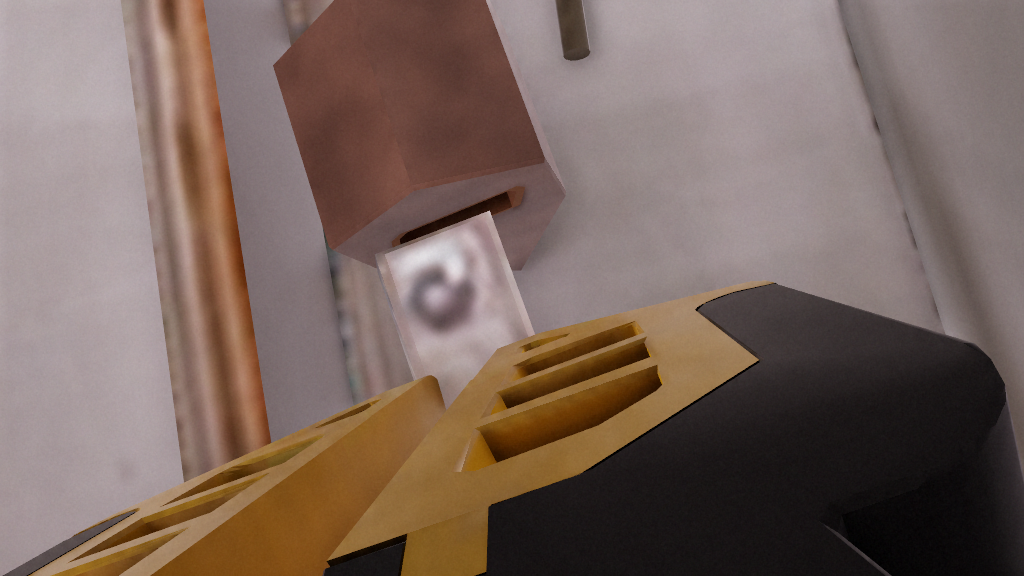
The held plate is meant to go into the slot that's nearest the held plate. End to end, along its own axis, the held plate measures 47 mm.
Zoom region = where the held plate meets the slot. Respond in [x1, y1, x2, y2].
[210, 60, 560, 410]
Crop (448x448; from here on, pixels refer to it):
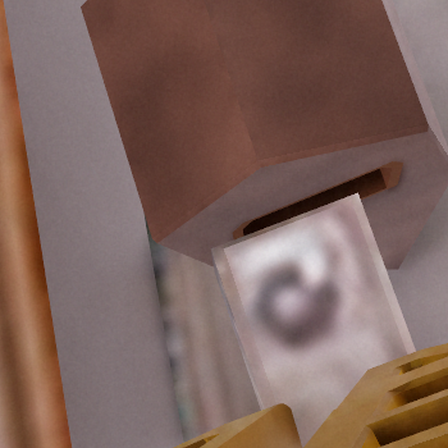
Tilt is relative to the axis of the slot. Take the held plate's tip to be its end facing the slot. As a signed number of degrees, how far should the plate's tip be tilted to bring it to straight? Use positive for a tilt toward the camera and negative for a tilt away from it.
-2°
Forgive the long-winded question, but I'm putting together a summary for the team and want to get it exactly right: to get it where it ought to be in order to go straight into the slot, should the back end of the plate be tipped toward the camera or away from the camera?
Toward
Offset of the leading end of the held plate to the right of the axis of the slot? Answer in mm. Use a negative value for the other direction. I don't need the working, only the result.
-3.8
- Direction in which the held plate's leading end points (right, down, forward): [-0.34, -0.93, 0.16]
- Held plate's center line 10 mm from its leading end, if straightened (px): (312, 323)
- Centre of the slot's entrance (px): (313, 206)
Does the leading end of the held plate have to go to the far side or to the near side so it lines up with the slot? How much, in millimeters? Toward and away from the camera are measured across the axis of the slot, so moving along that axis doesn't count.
10.7 mm to the far side
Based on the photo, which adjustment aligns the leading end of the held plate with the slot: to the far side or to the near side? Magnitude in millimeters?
10.7 mm to the far side
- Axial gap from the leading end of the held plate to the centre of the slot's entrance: 3.9 mm
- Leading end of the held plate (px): (279, 225)
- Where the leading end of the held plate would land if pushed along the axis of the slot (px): (266, 187)
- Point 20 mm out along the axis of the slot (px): (375, 386)
